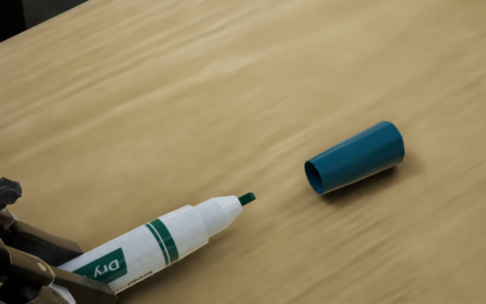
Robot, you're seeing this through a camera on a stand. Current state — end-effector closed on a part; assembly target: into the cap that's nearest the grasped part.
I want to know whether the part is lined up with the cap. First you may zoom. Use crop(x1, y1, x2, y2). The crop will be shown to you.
crop(160, 60, 370, 270)
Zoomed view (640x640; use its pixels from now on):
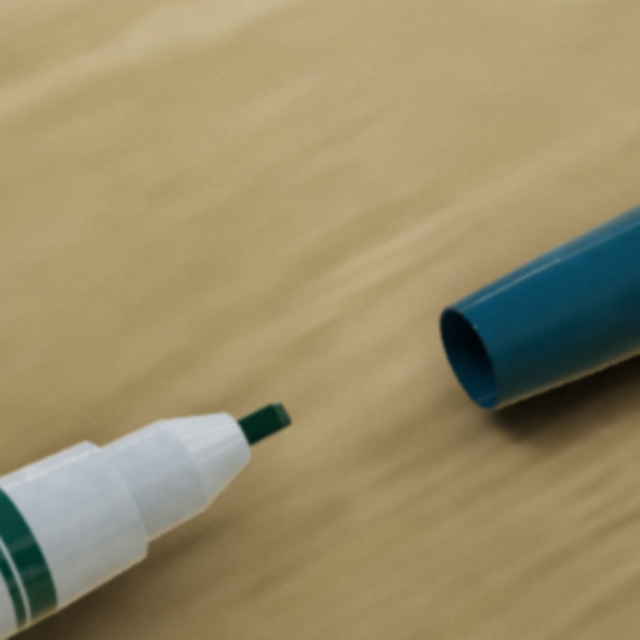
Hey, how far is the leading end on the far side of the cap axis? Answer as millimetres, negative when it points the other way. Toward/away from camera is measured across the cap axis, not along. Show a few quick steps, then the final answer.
Leading end at [289, 410], cap at [469, 358]
Gap along the axis ≈ 24.8 mm
Pushed straight in, it lands at [465, 329]
Its miss has a component of 8.6 px nearer to the camera
Scale that way ≈ 2.97 px/mm
Offset = 8.6 / 2.97 = 2.9 mm
=> -2.9
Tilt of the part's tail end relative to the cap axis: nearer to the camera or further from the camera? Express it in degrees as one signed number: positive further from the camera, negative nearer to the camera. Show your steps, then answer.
If it were straight, the part would be seen about 71° from end-on
It's seen about 73° from end-on
Its tail end leans 73 - 71 = 2° further from the camera, so its leading end points nearer to the camera
=> 2
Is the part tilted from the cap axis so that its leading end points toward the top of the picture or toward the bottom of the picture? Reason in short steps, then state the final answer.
Leading end at [289, 410]
30 mm back along its center line: [73, 521]
If it were straight, that would be at [71, 510]
The difference has a component of 10.3 px toward the bottom of the picture
At about 8.48 px/mm, that's 10.3 / 8.48 = 1.2 mm
Its tail end leans asin(1.2 / 30) = 2° that way, so its leading end points toward the top of the picture
=> Up
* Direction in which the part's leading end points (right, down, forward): [0.85, -0.43, 0.29]
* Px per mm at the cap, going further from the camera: 3.0
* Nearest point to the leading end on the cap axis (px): [294, 439]
